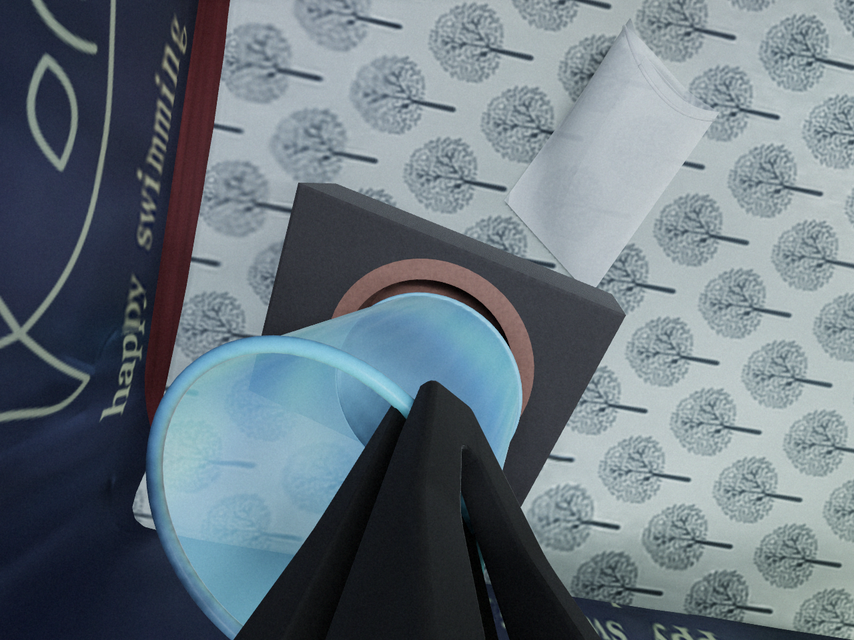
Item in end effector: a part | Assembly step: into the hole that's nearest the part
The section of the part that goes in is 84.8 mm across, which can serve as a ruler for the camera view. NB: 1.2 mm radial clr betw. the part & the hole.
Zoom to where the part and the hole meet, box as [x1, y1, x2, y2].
[210, 170, 660, 620]
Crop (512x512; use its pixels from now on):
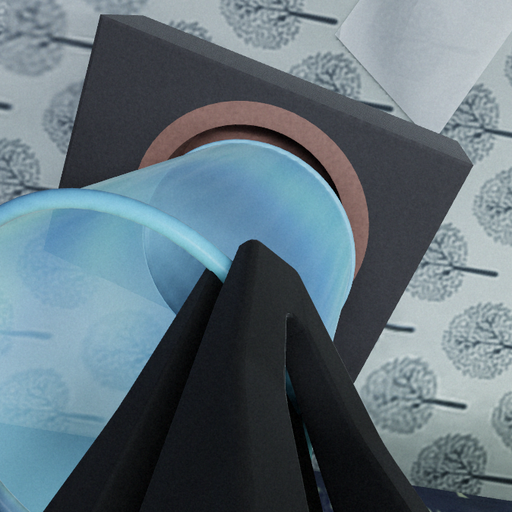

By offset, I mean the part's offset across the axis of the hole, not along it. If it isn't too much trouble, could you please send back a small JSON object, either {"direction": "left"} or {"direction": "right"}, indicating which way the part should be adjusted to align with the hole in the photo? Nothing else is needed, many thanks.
{"direction": "left"}

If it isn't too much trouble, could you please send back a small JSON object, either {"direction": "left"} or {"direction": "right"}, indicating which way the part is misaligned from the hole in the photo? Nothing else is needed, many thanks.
{"direction": "right"}

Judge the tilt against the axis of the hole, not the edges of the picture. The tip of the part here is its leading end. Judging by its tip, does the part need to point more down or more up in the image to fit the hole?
up

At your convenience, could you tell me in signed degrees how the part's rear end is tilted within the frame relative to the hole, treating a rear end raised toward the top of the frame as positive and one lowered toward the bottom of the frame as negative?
+5°
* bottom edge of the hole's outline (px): (244, 309)
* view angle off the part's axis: 27 degrees

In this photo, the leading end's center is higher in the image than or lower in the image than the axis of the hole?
higher

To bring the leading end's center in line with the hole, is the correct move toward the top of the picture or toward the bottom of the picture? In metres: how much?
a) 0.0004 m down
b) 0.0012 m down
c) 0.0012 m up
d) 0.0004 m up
b
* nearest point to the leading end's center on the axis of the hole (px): (225, 249)
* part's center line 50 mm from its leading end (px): (189, 304)
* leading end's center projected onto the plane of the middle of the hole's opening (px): (259, 220)
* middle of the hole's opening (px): (244, 221)
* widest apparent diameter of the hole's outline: 198 px
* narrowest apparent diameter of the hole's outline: 178 px
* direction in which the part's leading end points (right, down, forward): [0.31, -0.19, 0.93]
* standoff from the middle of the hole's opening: 0.0297 m

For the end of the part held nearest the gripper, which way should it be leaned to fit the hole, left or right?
right

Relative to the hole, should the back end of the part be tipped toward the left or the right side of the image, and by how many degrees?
Toward the right side, 4 degrees
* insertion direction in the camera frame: [0.24, -0.27, 0.93]
